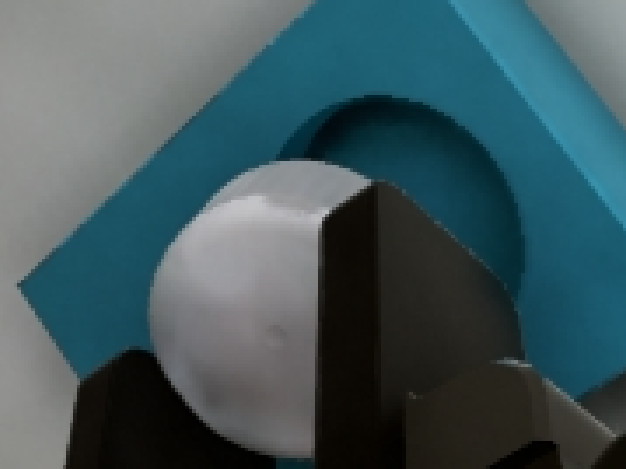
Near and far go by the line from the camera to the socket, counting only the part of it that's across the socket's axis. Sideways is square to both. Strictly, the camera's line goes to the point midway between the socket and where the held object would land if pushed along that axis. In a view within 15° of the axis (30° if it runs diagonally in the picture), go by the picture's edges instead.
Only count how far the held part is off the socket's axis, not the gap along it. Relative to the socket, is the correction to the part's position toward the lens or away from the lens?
Toward the lens
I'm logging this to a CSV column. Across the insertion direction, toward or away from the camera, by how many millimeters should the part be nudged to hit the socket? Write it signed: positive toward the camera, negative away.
1.6
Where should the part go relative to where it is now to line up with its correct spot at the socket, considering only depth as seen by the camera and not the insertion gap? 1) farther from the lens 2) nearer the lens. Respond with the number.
2
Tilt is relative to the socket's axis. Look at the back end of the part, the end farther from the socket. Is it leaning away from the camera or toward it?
Toward it
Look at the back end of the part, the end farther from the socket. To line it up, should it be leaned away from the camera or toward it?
Away
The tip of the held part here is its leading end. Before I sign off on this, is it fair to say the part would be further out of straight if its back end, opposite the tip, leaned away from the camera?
No
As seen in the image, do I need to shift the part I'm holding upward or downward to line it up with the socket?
upward
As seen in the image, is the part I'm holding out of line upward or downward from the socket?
downward
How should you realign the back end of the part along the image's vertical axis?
Tilt it up
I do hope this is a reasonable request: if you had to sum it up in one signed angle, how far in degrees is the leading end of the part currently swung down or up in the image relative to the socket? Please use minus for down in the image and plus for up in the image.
+12°
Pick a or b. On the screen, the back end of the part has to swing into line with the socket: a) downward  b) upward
b
